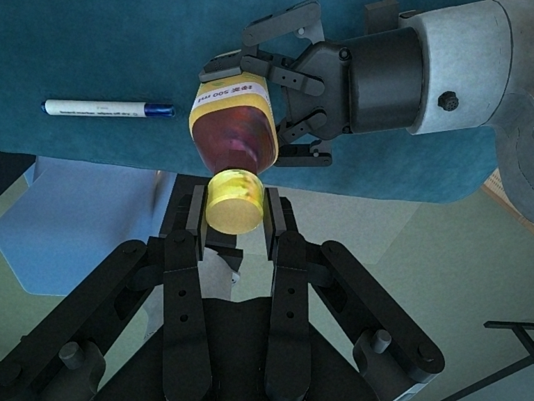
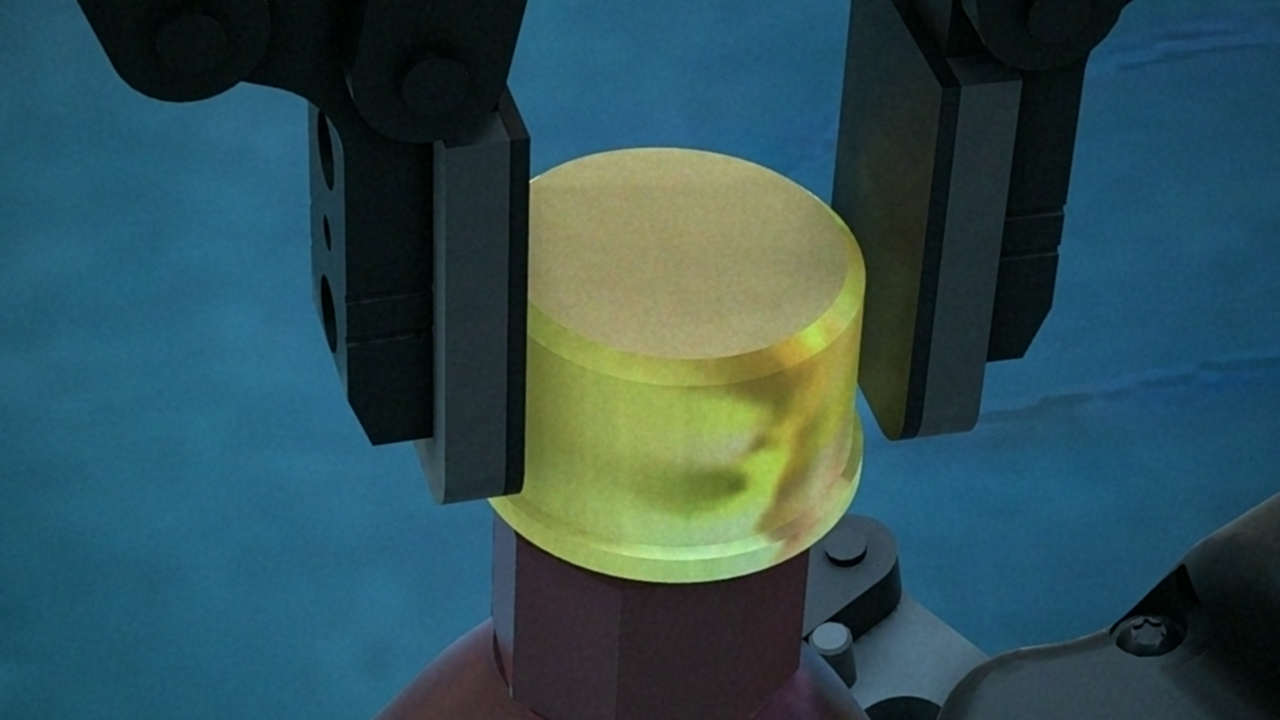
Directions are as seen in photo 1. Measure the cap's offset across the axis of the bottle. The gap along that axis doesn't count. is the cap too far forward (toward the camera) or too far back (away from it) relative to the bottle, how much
too far back, 2 mm
